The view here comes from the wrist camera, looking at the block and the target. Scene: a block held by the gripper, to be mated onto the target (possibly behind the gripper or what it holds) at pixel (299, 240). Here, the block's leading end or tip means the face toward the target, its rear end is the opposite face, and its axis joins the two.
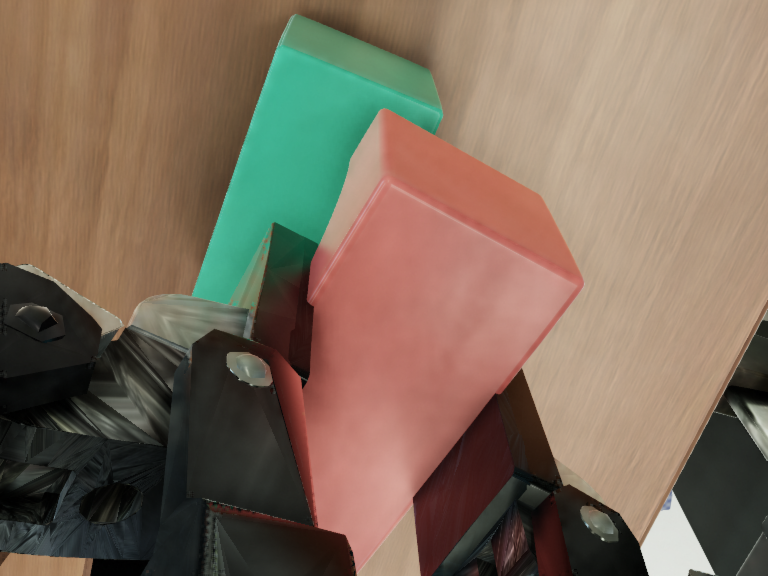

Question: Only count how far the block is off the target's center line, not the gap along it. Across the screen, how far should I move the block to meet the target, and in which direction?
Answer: 12 mm to the left

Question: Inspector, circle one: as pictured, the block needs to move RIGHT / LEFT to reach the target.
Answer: Left

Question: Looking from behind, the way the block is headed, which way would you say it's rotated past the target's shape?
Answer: Clockwise.

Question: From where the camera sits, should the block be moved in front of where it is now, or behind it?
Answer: in front

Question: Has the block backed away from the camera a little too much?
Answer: Yes

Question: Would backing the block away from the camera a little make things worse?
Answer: Yes
